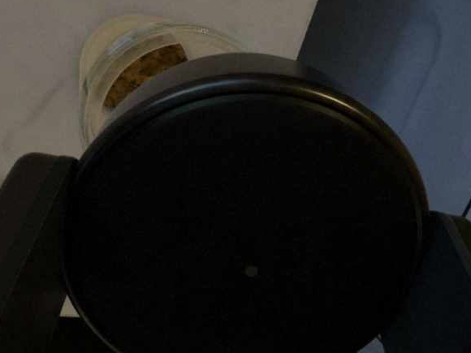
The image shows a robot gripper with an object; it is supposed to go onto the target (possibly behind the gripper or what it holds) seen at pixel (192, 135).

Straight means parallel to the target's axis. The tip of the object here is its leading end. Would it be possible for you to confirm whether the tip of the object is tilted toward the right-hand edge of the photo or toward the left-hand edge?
It is tilted toward the right-hand edge.
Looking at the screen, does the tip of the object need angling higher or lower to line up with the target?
Lower
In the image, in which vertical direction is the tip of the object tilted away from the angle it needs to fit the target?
Up
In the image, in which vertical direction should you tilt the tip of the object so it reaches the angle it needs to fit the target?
Down
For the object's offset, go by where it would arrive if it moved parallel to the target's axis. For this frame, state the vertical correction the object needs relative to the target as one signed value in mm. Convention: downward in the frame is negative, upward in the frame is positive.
+3 mm
